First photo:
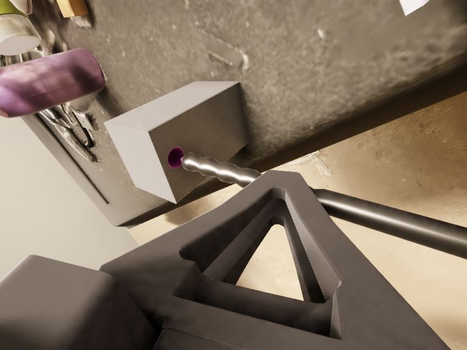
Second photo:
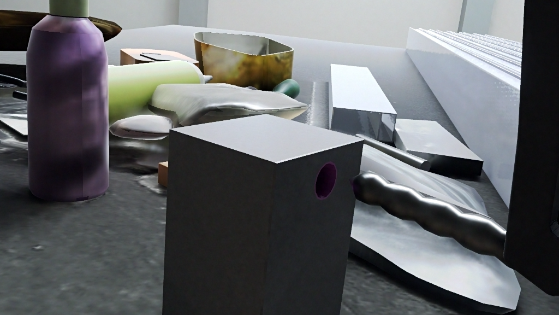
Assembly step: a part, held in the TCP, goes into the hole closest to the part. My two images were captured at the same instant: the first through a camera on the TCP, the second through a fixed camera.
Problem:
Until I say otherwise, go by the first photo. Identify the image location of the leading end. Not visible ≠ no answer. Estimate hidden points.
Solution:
[180, 158]
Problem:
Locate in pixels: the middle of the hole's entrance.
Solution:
[176, 157]
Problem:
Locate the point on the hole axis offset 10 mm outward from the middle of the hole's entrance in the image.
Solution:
[187, 160]
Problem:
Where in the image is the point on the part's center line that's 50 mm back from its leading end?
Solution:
[260, 182]
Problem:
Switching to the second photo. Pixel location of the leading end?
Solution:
[348, 179]
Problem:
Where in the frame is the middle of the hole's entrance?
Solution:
[326, 180]
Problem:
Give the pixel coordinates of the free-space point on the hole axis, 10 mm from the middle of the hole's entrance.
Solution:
[352, 189]
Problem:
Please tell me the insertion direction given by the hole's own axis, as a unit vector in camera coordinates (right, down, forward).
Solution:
[-0.78, -0.24, 0.58]
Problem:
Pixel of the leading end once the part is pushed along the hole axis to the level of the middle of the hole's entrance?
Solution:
[330, 173]
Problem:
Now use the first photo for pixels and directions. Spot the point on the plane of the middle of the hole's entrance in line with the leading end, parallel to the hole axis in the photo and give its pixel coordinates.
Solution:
[172, 156]
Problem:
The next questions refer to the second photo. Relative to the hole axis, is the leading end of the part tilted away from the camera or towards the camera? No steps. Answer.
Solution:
Away
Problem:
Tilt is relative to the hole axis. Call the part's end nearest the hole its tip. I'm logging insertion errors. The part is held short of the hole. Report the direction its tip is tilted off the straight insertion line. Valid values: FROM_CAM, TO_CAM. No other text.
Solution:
FROM_CAM
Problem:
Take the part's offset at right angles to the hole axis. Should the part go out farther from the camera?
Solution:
No
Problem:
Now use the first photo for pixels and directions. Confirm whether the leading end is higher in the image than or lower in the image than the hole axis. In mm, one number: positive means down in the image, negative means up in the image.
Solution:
-0.1
